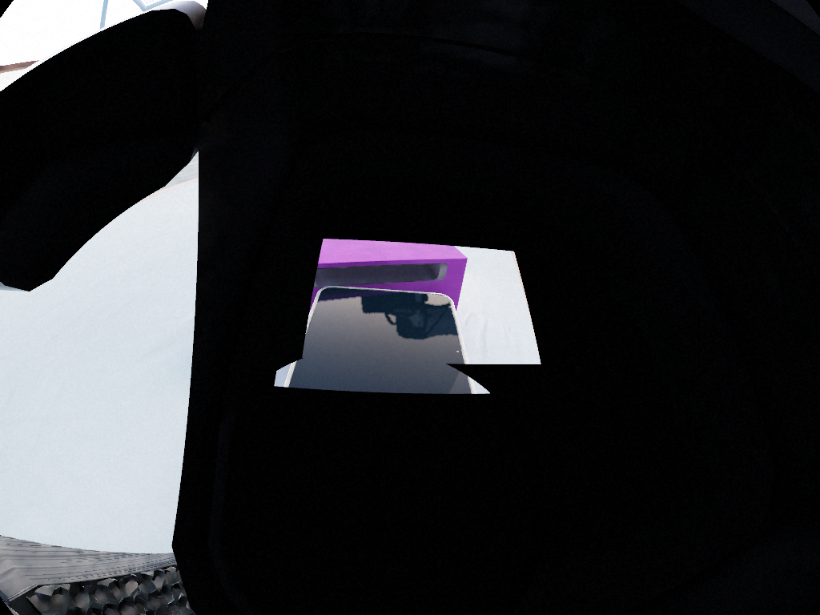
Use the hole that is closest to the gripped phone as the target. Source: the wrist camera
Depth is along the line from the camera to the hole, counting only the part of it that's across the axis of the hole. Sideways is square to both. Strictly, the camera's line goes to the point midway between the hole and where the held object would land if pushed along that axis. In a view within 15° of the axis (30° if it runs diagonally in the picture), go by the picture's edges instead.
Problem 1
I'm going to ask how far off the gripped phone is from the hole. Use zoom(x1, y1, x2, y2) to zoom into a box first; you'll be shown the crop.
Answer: zoom(270, 220, 540, 490)
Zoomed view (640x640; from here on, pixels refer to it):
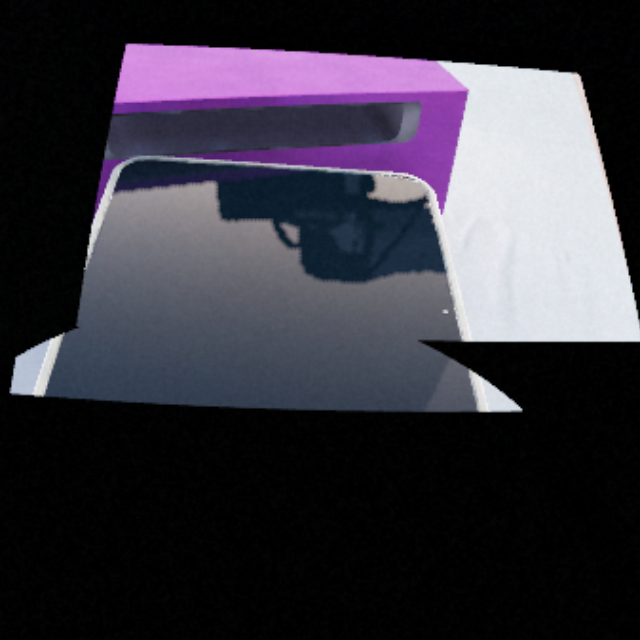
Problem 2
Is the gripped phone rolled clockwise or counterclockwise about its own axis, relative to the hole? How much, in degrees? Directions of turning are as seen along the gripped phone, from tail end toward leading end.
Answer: 1.2° counterclockwise
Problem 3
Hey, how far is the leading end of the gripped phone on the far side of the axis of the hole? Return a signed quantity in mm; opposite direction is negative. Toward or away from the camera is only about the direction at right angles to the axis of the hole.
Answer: 7
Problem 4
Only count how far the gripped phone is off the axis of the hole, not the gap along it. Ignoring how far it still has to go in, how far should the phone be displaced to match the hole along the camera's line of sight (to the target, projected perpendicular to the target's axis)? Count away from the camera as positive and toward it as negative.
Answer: -7 mm
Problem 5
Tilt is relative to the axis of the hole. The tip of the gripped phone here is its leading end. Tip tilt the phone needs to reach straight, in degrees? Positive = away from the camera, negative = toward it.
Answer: -7.2°
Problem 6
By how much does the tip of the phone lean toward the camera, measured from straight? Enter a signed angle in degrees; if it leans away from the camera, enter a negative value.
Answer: -7.2°
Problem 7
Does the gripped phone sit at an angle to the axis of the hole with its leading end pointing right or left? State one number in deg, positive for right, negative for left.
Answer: 15.6
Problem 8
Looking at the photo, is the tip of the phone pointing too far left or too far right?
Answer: It's pointing too far right.
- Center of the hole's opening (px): [261, 128]
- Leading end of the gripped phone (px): [274, 178]
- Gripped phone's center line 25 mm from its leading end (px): [270, 236]
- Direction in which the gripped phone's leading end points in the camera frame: [-0.03, -0.54, 0.84]
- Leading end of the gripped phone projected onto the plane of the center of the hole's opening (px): [261, 155]
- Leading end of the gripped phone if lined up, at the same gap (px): [274, 151]
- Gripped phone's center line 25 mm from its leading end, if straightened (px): [303, 233]
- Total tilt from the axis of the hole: 17.1°
